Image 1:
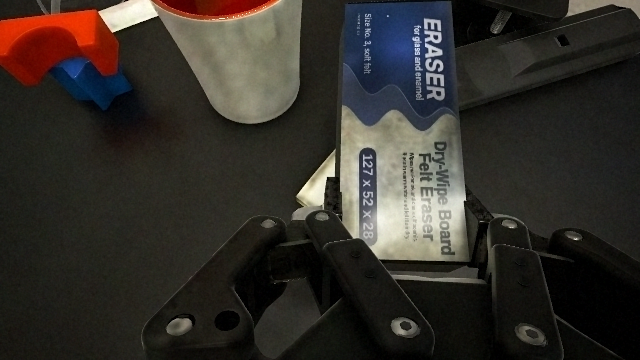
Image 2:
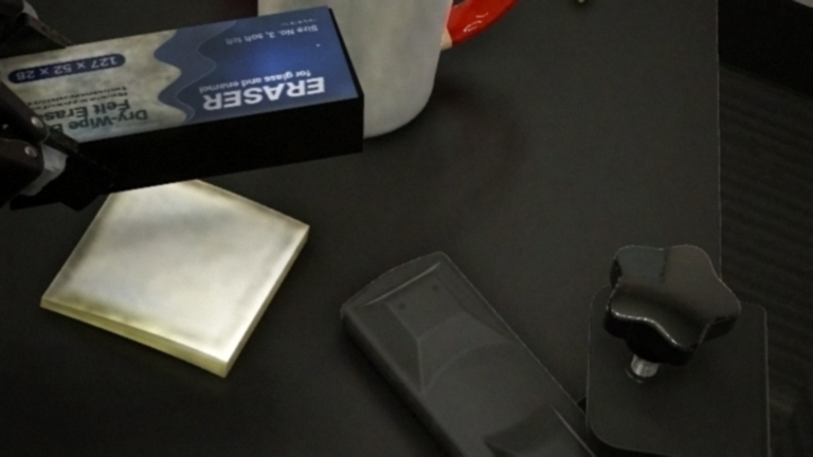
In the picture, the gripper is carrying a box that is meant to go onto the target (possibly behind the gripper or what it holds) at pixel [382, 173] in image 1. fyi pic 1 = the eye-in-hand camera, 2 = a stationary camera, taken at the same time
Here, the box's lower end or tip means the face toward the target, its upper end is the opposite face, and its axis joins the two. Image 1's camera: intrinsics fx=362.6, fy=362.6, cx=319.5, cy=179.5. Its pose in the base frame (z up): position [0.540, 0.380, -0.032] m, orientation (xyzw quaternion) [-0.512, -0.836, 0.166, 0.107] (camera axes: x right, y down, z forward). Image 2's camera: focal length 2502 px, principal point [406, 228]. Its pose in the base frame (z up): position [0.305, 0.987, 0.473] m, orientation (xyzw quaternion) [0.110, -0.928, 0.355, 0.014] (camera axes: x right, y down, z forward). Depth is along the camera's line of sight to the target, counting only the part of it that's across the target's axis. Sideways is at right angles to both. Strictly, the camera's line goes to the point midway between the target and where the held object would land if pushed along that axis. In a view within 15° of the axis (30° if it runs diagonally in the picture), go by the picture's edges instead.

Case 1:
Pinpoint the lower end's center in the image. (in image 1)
[388, 143]

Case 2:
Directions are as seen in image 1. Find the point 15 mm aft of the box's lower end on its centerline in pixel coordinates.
[391, 130]

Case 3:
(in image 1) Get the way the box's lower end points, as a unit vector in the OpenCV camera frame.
[0.07, 0.30, 0.95]

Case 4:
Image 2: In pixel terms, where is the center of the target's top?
[205, 262]

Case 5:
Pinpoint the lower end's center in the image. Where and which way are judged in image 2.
[176, 131]

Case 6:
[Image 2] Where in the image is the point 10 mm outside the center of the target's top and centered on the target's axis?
[207, 245]

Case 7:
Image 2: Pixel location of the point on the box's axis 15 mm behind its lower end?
[173, 101]

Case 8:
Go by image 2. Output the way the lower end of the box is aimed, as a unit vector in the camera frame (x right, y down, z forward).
[0.01, 0.70, 0.72]

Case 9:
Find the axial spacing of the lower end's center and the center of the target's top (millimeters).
67

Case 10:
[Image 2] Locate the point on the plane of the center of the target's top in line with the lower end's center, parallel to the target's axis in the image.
[170, 250]

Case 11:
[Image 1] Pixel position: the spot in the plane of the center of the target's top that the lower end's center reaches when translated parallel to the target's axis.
[370, 189]

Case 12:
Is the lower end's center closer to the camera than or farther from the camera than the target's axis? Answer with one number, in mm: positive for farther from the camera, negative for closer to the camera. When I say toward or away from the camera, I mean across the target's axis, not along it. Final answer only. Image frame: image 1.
-15

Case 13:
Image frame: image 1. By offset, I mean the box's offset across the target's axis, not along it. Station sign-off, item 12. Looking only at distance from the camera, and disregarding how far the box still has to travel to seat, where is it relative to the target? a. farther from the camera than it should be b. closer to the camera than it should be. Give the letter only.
b

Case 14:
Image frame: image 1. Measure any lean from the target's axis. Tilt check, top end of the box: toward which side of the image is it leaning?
Left

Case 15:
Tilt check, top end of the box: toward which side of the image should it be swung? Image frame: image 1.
Right

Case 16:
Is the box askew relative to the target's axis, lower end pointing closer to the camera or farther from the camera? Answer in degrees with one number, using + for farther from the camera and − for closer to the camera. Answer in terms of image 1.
+6.8

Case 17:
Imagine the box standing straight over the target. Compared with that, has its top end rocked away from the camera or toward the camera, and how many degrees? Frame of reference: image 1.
Toward the camera, 6.8 degrees.
